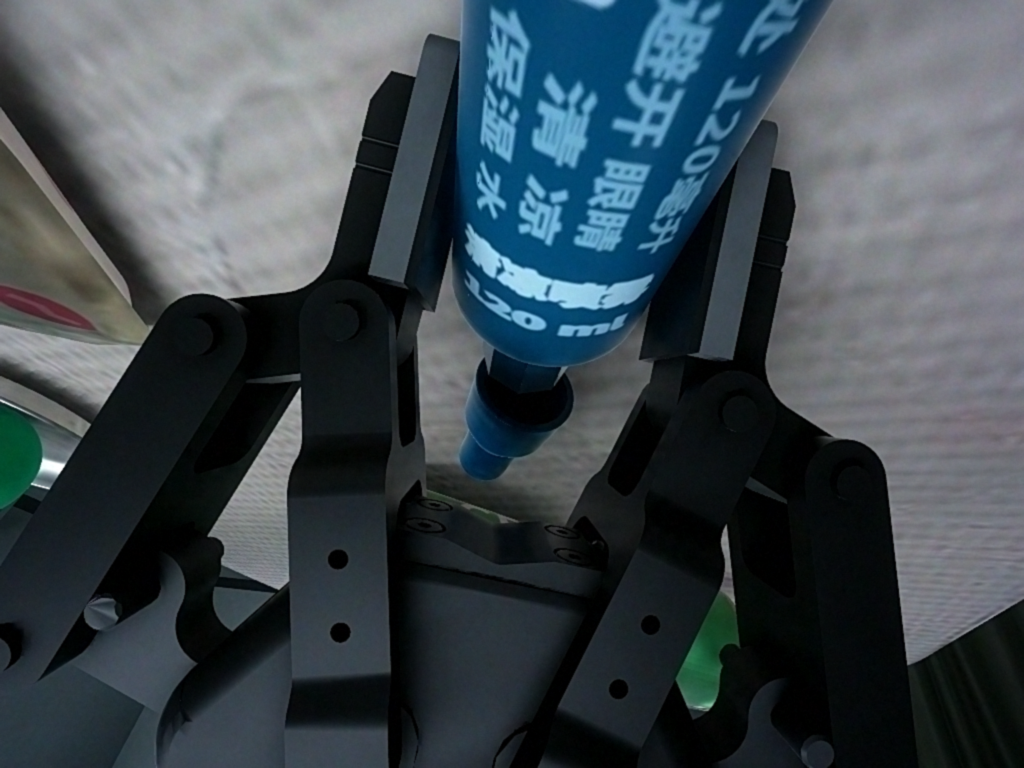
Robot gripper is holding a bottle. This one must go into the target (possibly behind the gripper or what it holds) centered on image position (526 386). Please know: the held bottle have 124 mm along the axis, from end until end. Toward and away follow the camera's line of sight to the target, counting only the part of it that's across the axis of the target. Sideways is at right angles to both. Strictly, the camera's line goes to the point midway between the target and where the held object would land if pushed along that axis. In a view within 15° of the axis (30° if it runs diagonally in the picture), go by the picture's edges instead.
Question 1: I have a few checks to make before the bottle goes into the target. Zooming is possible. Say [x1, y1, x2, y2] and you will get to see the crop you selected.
[310, 30, 860, 580]
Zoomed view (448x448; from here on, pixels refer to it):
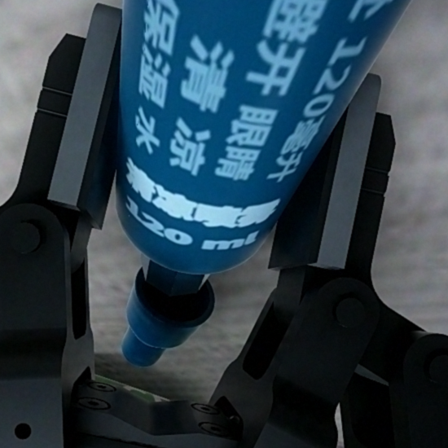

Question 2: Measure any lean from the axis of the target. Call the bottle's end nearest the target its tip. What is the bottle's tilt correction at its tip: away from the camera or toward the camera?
The tip needs 9° toward the camera.

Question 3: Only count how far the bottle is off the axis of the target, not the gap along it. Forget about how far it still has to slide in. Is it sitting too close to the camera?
No

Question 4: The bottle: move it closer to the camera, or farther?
Closer

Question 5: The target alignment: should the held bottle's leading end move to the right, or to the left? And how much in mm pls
right, 4.2 mm

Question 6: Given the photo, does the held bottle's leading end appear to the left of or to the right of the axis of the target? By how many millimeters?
left, 4.2 mm

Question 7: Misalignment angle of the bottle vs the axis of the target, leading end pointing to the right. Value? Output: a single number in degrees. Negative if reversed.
7

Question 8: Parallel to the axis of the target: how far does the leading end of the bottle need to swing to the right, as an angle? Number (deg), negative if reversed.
-7

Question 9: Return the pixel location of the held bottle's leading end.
[175, 266]

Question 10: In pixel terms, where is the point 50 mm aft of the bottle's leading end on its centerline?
[217, 127]

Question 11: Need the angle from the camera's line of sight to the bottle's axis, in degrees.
35°

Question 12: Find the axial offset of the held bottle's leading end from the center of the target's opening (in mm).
8.7 mm

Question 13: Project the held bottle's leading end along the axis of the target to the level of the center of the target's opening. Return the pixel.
[166, 282]
